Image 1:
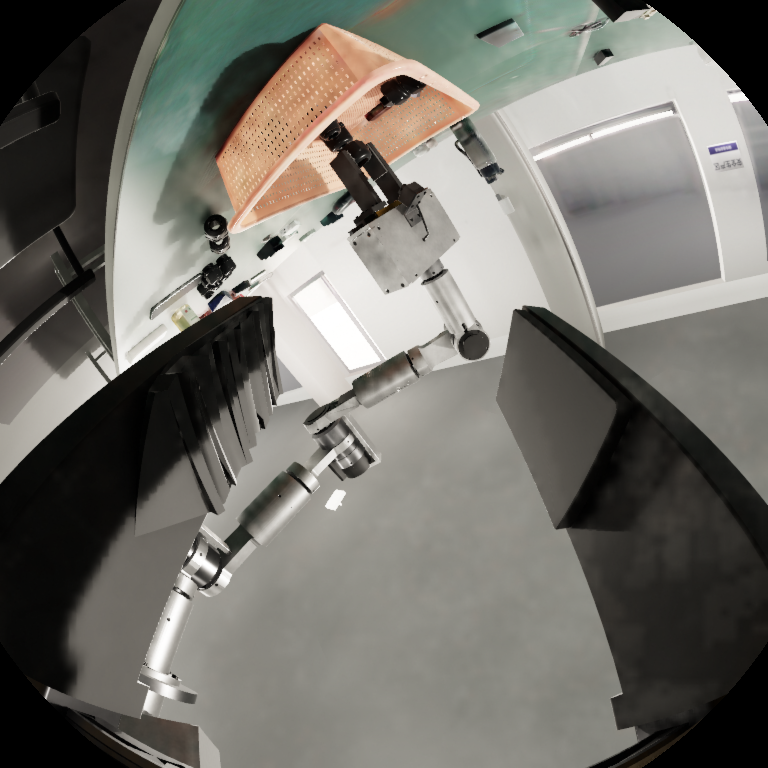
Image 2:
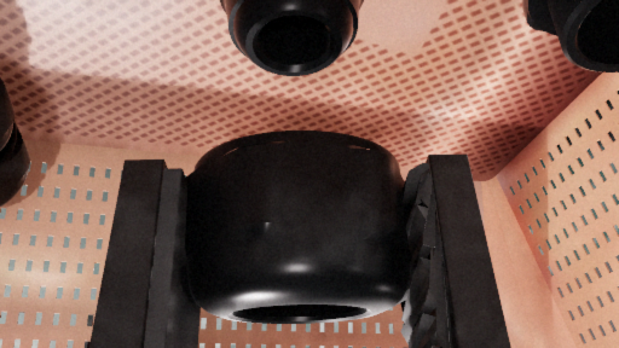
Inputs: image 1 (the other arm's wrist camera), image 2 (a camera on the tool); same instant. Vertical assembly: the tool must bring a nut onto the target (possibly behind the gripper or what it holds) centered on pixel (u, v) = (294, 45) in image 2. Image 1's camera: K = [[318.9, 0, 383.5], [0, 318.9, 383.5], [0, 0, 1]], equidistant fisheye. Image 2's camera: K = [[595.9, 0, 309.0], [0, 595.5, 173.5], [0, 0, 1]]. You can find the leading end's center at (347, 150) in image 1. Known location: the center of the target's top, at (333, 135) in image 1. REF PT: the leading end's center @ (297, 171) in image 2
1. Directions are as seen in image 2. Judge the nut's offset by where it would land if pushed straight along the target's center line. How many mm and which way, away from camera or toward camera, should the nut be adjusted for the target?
3.5 mm toward the camera.
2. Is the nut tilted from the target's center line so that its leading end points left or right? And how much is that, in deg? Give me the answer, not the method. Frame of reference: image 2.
right, 1 degree
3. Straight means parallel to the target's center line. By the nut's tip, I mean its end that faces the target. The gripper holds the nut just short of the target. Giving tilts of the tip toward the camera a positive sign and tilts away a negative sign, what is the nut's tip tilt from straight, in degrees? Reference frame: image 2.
+9°
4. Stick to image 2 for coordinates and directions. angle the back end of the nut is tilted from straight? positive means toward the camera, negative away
-9°
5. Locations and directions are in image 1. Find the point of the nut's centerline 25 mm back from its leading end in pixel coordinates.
(360, 163)
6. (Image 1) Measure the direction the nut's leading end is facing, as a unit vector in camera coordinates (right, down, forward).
[-0.64, -0.72, -0.27]
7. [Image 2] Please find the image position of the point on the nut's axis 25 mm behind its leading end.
(300, 306)
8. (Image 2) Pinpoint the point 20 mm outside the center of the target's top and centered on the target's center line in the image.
(296, 125)
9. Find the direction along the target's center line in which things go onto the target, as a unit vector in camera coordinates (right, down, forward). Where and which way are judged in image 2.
[-0.04, -0.87, 0.49]
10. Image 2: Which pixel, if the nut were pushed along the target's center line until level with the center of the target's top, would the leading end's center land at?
(293, 56)
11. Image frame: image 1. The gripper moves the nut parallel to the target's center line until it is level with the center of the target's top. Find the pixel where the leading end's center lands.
(335, 134)
